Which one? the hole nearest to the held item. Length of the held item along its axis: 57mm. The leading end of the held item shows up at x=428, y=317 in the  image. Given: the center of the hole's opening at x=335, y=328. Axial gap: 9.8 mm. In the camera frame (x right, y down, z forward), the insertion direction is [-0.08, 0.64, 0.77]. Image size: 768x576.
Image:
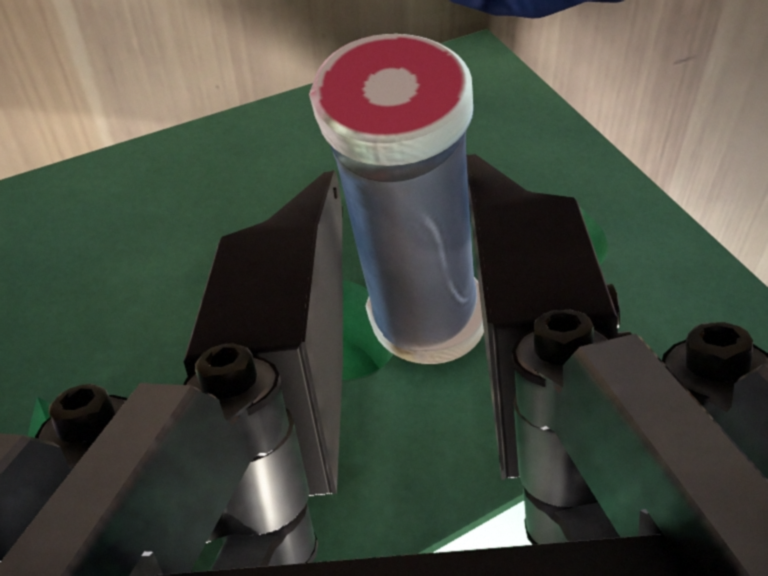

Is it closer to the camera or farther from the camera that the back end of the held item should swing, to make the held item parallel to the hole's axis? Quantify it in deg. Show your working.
Leading end at x=428, y=317
50 mm back along its center line: x=405, y=113
If it were straight, that would be at x=472, y=90
The difference has a component of 25.2 px closer to the camera
At about 4.73 px/mm, that's 25.2 / 4.73 = 5.3 mm
Its back end leans asin(5.3 / 50) = 6° that way, so its leading end points farther from the camera
Answer: farther, 6 degrees
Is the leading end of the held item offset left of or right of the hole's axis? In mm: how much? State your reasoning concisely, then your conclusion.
Leading end at x=428, y=317, hole at x=335, y=328
Gap along the axis ≈ 9.8 mm
Pushed straight in, it lands at x=421, y=350
Its miss has a component of 88.9 px right
Scale that way ≈ 5.39 px/mm
Offset = 88.9 / 5.39 = 16.5 mm
Answer: right, 16.5 mm
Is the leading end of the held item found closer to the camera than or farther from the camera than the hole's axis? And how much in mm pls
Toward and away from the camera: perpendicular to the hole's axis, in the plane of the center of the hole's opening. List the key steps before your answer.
Leading end at x=428, y=317, hole at x=335, y=328
Gap along the axis ≈ 9.8 mm
Pushed straight in, it lands at x=421, y=350
Its miss has a component of 9.9 px closer to the camera
Scale that way ≈ 4.32 px/mm
Offset = 9.9 / 4.32 = 2.3 mm
Answer: closer, 2.3 mm
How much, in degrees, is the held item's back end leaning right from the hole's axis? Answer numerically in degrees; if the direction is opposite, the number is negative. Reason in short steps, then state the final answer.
Leading end at x=428, y=317
50 mm back along its center line: x=405, y=113
If it were straight, that would be at x=472, y=90
The difference has a component of 64.2 px left
At about 7.48 px/mm, that's 64.2 / 7.48 = 8.6 mm
Its back end leans asin(8.6 / 50) = 10° that way, so its leading end points right
Answer: -10
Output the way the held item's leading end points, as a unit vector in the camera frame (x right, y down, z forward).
[0.10, 0.57, 0.82]
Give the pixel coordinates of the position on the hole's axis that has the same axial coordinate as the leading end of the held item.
x=337, y=295
